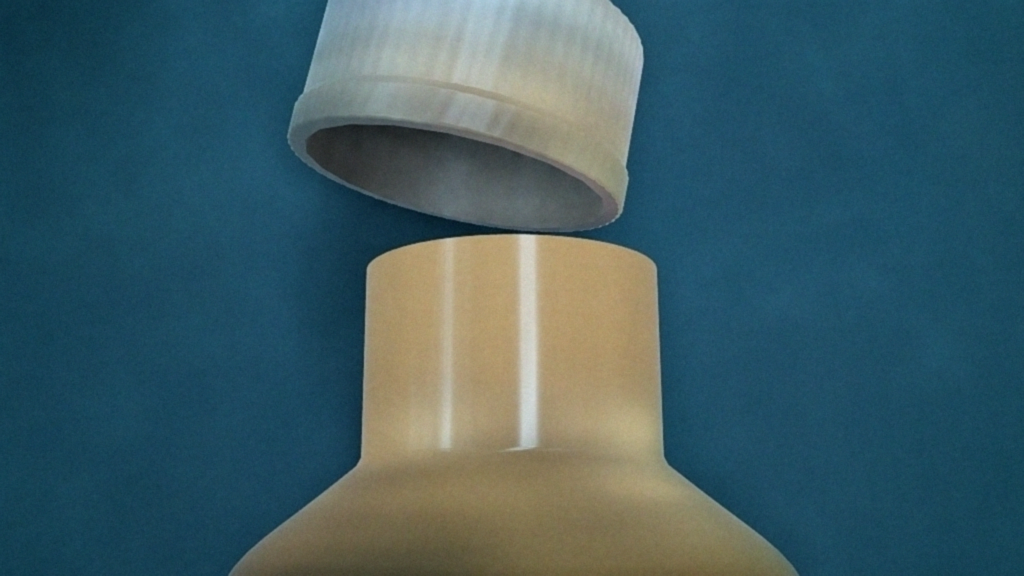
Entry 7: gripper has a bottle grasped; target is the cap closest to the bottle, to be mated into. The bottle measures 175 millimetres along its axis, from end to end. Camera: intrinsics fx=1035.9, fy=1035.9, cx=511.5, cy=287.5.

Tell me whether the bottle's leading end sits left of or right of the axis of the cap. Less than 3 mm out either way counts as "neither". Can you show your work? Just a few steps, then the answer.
Leading end at (511, 274), cap at (455, 181)
Gap along the axis ≈ 10.3 mm
Pushed straight in, it lands at (528, 191)
Its miss has a component of 74.3 px right
Scale that way ≈ 8.26 px/mm
Offset = 74.3 / 8.26 = 9.0 mm
Answer: right
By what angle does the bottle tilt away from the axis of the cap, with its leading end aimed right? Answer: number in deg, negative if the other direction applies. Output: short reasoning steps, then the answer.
Leading end at (511, 274)
20 mm back along its center line: (512, 445)
If it were straight, that would be at (477, 442)
The difference has a component of 34.2 px right
At about 8.73 px/mm, that's 34.2 / 8.73 = 3.9 mm
Its back end leans asin(3.9 / 20) = 11° that way, so its leading end points left
Answer: -11
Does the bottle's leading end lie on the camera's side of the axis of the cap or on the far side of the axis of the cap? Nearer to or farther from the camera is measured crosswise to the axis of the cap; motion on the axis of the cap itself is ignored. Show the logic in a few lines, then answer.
Leading end at (511, 274), cap at (455, 181)
Gap along the axis ≈ 10.3 mm
Pushed straight in, it lands at (528, 191)
Its miss has a component of 6.0 px towards the camera
Scale that way ≈ 2.18 px/mm
Offset = 6.0 / 2.18 = 2.8 mm
Answer: camera's side
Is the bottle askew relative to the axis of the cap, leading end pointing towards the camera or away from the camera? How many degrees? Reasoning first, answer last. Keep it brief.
If it were straight, the bottle would be seen about 79° from end-on
It's seen about 76° from end-on
Its back end leans 79 - 76 = 3° towards the camera, so its leading end points away from the camera
Answer: 3° away
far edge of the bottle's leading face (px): (502, 305)
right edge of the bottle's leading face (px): (653, 277)
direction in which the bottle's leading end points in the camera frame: [0.00, -0.97, 0.23]
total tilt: 12°
